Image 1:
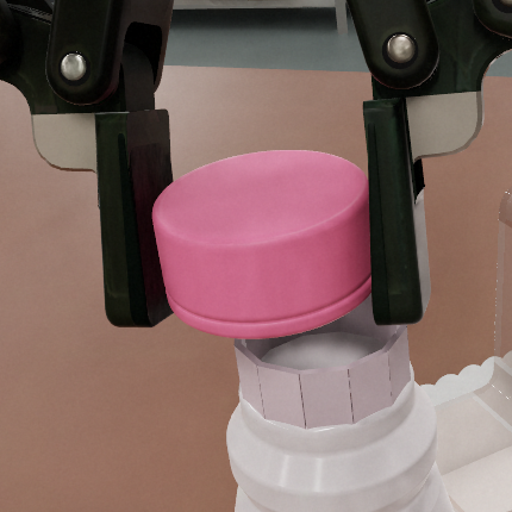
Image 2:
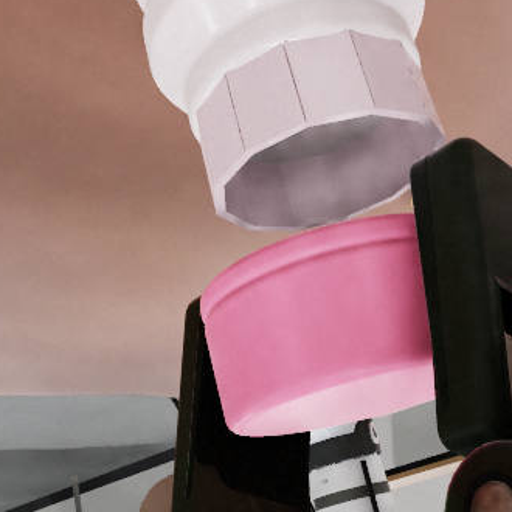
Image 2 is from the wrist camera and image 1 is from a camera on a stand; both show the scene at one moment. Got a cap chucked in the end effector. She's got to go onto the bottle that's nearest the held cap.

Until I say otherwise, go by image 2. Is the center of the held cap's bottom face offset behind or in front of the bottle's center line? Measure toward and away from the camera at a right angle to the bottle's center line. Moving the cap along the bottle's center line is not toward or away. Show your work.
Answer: Image 2: leading end at [332, 271], bottle at [328, 177]
Image 1: leading end at [274, 283], bottle at [319, 323]
Let g be the gap along the axis, d the offset away from image 2's camera, and s the offset to the right in image 2
s ≈ -3.3 mm
In image 2 it looks 13.1 mm out along the axis: 0.9 g + 0.43 d + 0.01 s = 13.1
In image 1 it looks -7.5 mm across the axis (right is positive): -0.76 d + 0.65 s = -7.5
Solving: g = 11.2 mm, d = 7.0 mm
Answer: Behind
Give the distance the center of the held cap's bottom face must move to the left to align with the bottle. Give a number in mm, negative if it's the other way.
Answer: -3.3
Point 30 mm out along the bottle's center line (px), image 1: [303, 181]
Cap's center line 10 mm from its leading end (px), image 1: [267, 235]
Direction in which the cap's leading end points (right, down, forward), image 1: [0.11, 0.88, 0.47]
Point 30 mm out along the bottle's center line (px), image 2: [391, 383]
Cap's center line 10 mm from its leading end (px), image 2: [351, 337]
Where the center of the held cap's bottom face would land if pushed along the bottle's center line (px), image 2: [313, 203]
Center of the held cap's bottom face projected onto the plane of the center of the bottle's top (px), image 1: [281, 334]
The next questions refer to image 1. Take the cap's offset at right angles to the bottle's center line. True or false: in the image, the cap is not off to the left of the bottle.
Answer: False
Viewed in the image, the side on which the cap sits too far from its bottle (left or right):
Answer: Left
